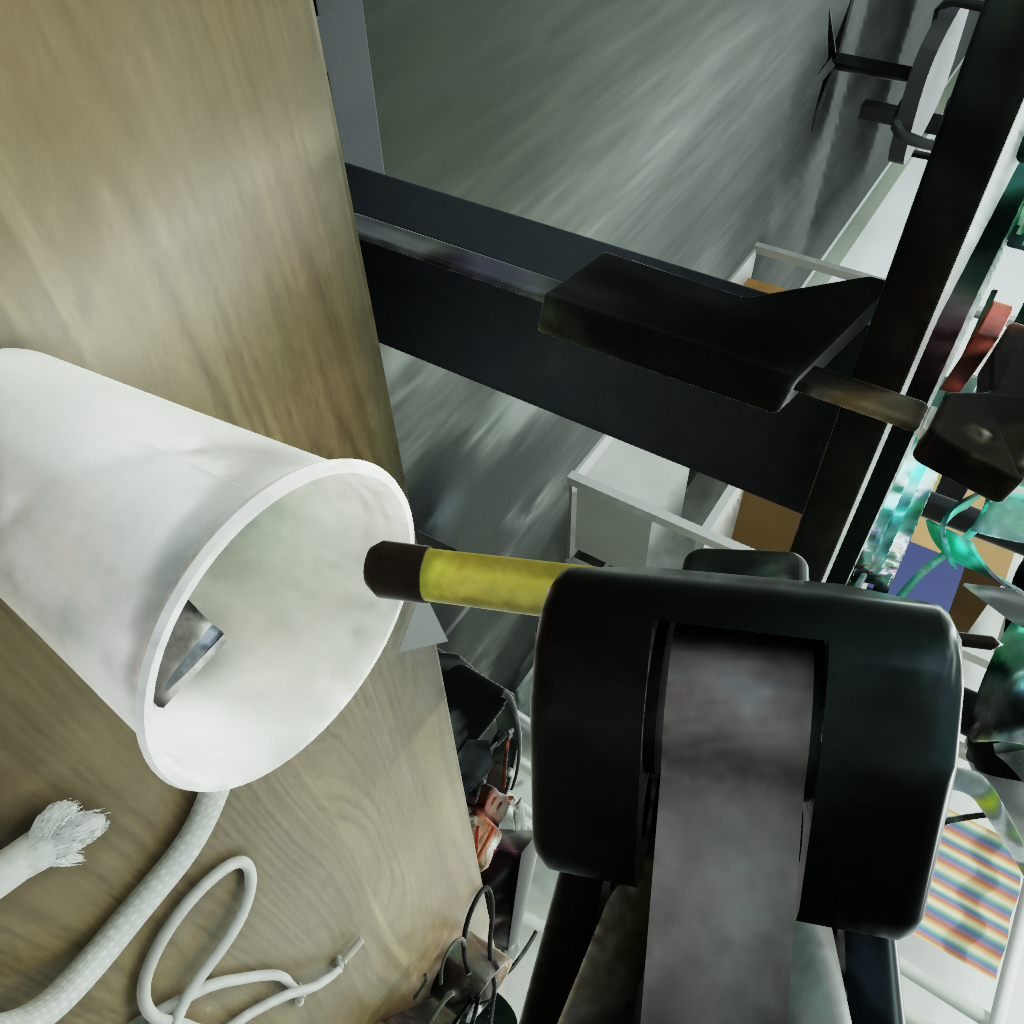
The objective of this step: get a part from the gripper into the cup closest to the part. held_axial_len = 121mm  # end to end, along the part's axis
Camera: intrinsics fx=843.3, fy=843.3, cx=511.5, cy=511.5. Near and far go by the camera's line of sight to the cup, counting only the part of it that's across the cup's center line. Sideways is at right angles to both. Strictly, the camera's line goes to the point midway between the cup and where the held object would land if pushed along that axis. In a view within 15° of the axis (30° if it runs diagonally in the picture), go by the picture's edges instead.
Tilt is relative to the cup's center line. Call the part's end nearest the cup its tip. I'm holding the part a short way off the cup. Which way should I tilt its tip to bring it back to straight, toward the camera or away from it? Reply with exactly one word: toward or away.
away
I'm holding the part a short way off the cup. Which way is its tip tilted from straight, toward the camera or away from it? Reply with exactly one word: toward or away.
toward
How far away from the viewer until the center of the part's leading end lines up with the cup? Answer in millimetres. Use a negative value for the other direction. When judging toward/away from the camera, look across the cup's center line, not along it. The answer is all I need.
17.7
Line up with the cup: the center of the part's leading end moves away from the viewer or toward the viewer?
Away
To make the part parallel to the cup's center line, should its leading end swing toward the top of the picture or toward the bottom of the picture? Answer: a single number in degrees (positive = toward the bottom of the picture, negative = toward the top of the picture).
-18
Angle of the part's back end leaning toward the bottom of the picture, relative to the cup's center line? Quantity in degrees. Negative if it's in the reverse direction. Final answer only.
-18
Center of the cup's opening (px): (300, 630)
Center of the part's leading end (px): (371, 569)
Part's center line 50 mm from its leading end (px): (600, 603)
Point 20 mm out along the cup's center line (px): (365, 669)
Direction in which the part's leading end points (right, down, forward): [-0.96, -0.12, 0.25]
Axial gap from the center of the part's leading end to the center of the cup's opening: 17.6 mm
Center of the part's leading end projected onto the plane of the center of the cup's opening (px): (309, 536)
